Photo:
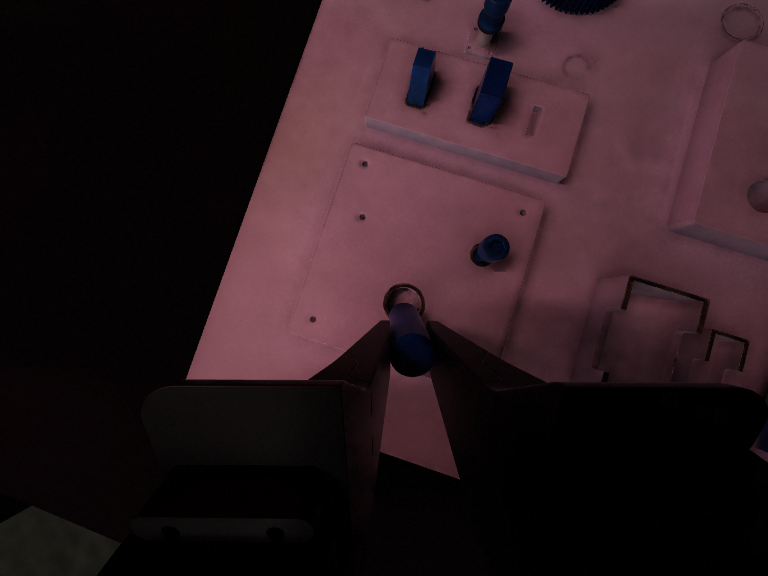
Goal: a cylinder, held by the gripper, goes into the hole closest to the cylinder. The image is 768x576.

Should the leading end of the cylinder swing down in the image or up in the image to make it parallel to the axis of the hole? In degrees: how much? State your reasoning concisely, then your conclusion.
Leading end at (404, 317)
30 mm back along its center line: (408, 336)
If it were straight, that would be at (408, 320)
The difference has a component of 16.6 px down in the image
At about 2.47 px/mm, that's 16.6 / 2.47 = 6.7 mm
Its back end leans asin(6.7 / 30) = 13° that way, so its leading end points up in the image
Answer: 13° down

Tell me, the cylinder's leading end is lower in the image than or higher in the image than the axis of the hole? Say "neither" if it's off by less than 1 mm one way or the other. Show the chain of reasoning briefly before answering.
Leading end at (404, 317), hole at (404, 304)
Gap along the axis ≈ 3.3 mm
Pushed straight in, it lands at (403, 316)
Its miss has a component of 12.7 px down in the image
Scale that way ≈ 1.88 px/mm
Offset = 12.7 / 1.88 = 6.8 mm
Answer: Lower

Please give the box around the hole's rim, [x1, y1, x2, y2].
[386, 286, 421, 321]

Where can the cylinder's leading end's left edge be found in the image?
(388, 317)

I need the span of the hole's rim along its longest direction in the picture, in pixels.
35

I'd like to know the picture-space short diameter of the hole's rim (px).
34

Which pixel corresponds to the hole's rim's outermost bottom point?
(404, 321)

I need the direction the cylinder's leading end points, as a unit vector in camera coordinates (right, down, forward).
[0.01, -0.16, 0.99]
